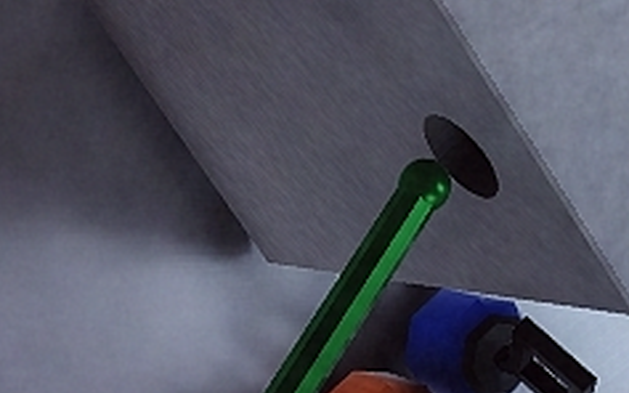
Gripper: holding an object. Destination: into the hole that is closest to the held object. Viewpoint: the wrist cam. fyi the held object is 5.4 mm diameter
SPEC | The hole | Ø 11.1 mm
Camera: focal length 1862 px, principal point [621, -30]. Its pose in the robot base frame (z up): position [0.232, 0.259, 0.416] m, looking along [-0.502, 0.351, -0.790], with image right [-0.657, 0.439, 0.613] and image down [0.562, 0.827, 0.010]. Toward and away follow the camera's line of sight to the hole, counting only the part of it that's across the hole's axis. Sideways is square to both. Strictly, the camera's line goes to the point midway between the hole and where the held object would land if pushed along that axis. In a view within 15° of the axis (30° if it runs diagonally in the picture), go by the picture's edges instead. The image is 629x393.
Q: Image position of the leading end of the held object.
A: [438, 163]

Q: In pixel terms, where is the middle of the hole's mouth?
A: [460, 156]

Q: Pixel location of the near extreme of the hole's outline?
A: [476, 143]

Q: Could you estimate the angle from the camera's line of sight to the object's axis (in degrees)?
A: 75°

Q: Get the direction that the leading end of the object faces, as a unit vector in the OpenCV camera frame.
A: [0.49, -0.78, 0.39]

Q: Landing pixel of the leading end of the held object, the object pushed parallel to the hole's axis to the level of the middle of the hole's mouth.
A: [482, 125]

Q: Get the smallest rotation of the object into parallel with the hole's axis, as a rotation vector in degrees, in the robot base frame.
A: [0, 1, -17]

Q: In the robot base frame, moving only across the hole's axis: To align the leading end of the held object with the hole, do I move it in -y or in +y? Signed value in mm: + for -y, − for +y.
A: -5

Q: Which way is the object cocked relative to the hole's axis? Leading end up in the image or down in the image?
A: up

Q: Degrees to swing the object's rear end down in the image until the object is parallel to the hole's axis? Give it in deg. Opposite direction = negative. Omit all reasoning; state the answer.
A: -16

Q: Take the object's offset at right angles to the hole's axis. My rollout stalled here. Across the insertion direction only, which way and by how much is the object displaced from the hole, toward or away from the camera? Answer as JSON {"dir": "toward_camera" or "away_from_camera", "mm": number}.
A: {"dir": "toward_camera", "mm": 10}

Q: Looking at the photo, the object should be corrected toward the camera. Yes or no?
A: No

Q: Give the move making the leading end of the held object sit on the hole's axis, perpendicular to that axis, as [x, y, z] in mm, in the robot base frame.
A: [0.0, 4.9, -8.3]

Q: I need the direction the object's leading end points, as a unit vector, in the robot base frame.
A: [-0.96, -0.29, -0.02]

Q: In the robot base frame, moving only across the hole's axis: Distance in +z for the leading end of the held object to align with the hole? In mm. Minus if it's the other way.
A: -8

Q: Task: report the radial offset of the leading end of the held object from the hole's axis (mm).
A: 10 mm
